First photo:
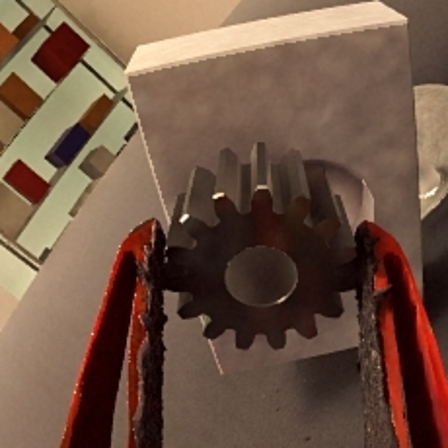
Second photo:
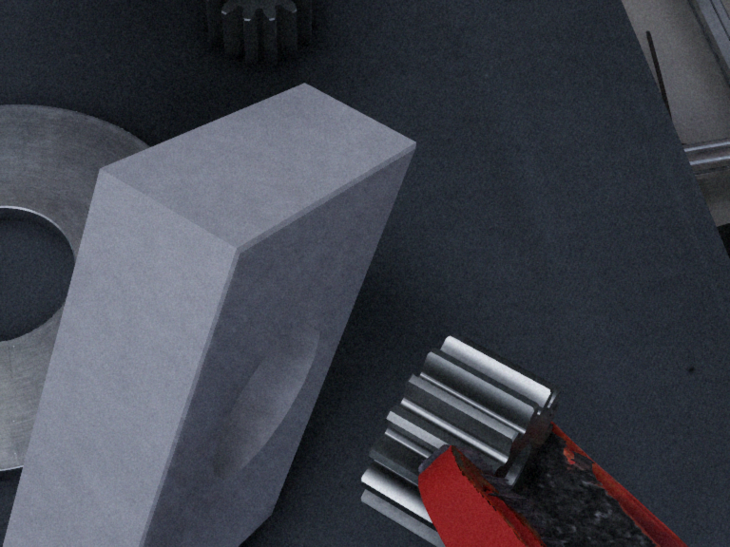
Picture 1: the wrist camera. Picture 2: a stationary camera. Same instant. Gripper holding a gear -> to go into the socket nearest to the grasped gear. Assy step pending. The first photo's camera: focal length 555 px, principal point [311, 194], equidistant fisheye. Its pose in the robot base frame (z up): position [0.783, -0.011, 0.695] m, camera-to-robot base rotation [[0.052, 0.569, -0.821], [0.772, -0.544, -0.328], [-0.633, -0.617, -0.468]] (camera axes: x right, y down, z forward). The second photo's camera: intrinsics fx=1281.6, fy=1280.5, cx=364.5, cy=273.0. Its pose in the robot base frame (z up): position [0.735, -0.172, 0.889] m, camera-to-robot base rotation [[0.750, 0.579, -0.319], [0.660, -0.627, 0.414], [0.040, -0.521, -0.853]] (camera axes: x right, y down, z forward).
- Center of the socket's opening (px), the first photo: [309, 220]
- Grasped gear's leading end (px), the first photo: [258, 221]
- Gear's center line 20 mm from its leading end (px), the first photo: [260, 264]
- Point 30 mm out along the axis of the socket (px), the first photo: [326, 274]
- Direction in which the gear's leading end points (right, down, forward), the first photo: [-0.10, -0.44, 0.89]
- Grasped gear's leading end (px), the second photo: [413, 419]
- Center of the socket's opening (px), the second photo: [268, 399]
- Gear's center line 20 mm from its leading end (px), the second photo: [492, 464]
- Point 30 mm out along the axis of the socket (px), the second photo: [370, 462]
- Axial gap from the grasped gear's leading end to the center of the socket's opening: 38.2 mm
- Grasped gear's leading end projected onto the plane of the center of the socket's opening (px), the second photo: [268, 332]
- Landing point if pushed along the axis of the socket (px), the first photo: [248, 156]
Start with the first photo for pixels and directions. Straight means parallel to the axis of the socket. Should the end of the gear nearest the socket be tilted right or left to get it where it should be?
left
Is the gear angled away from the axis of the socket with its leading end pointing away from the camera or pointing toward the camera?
Away
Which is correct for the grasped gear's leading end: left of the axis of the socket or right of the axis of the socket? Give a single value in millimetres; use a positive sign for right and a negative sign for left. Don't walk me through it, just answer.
-14.1
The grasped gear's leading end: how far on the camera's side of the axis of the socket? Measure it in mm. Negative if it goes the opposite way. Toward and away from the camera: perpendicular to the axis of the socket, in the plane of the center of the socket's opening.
28.3
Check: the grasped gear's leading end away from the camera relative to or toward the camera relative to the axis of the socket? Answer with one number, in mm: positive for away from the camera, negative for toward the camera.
-28.3
